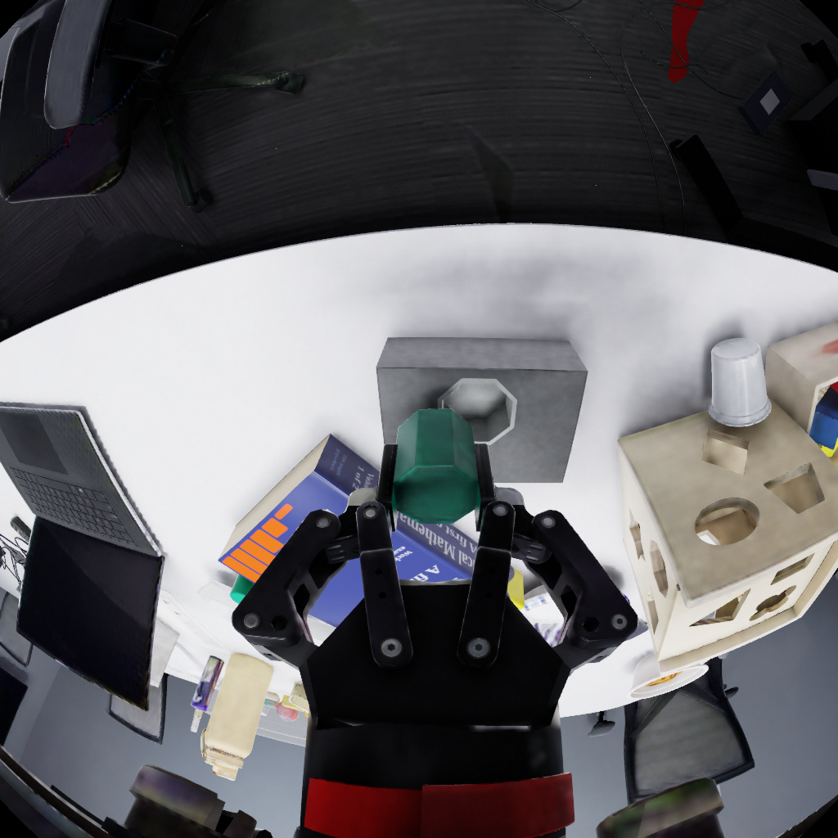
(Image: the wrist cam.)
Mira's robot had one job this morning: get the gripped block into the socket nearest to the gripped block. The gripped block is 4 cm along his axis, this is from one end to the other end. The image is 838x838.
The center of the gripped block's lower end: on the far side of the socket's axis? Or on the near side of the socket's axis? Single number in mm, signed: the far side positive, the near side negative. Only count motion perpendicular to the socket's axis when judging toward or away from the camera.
0.2

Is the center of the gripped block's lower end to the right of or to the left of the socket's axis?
left

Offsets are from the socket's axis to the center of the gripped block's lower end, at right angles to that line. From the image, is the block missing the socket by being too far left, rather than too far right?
Yes

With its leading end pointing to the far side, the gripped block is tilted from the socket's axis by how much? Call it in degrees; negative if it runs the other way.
-2.4

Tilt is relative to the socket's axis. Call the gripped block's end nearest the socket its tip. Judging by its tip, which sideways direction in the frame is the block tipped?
Left
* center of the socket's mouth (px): [477, 413]
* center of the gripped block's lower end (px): [435, 438]
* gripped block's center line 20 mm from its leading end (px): [435, 465]
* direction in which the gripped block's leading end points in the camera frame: [0.02, -0.59, 0.80]
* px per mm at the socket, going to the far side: 1.5
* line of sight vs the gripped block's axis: 39.3°
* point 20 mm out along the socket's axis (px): [478, 434]
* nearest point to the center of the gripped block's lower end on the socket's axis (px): [479, 438]
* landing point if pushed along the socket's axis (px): [437, 413]
